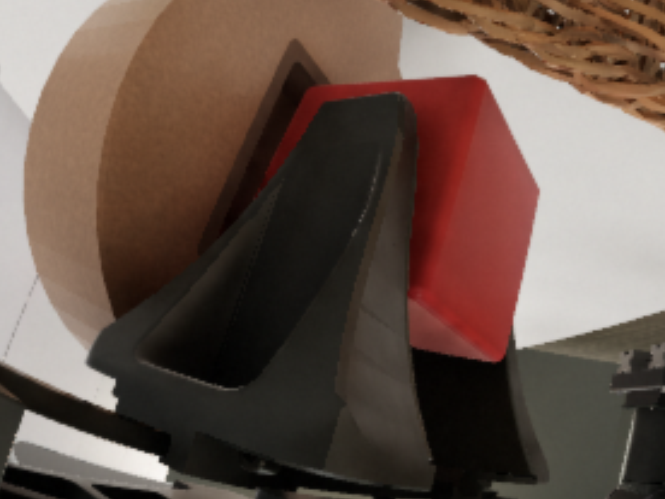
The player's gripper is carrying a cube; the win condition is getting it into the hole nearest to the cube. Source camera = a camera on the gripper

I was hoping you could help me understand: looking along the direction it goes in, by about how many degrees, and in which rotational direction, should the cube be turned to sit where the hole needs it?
4° counterclockwise
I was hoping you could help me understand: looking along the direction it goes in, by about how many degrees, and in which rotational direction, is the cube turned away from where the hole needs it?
4° clockwise
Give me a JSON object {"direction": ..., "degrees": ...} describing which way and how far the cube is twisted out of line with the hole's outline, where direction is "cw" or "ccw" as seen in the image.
{"direction": "cw", "degrees": 4}
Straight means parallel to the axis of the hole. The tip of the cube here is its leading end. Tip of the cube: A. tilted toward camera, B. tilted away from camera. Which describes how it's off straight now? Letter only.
B
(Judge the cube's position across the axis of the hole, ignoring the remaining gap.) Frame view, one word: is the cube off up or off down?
down
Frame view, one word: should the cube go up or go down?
up
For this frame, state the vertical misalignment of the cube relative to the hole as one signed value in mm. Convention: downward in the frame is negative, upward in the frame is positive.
-4.9 mm
